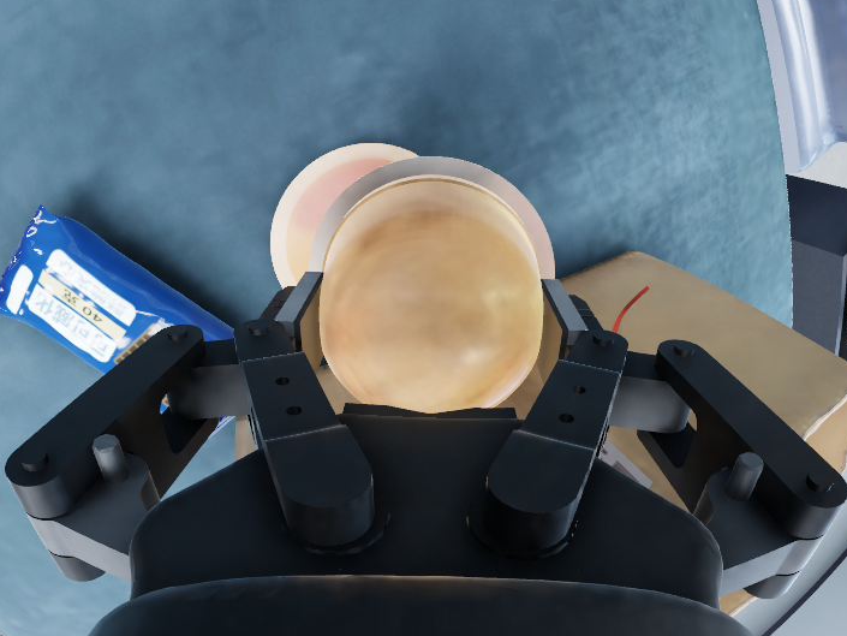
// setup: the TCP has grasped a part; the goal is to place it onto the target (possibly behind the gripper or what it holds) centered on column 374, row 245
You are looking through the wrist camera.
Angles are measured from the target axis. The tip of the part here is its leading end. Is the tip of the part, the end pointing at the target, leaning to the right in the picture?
Yes
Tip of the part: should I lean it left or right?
Left.
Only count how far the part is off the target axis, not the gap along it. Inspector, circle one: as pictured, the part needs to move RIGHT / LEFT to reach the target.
Left
